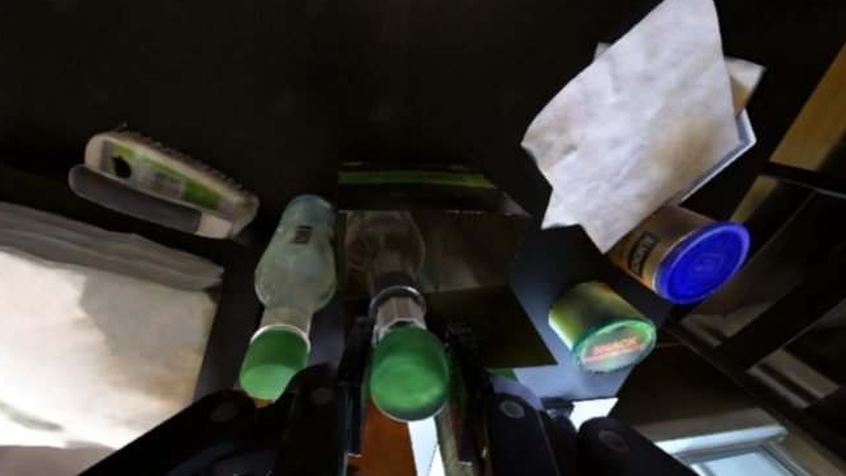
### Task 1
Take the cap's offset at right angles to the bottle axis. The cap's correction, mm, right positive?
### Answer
-1.1 mm
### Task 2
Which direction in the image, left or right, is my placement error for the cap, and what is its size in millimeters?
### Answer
Right, 1.1 mm
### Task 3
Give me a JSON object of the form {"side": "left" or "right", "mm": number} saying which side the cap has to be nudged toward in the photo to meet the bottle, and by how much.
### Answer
{"side": "left", "mm": 1.1}
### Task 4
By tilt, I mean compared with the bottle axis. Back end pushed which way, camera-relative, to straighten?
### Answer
Away from the camera.
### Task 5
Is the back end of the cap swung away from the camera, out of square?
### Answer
No
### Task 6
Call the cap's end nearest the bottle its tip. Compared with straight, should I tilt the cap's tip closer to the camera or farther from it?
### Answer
Closer to the camera.
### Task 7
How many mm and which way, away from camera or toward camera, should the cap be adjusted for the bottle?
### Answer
4.7 mm away from the camera.
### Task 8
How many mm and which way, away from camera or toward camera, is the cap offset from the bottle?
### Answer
4.7 mm toward the camera.
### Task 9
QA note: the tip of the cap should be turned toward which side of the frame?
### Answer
Left
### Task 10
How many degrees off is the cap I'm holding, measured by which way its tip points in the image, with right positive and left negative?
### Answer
8°
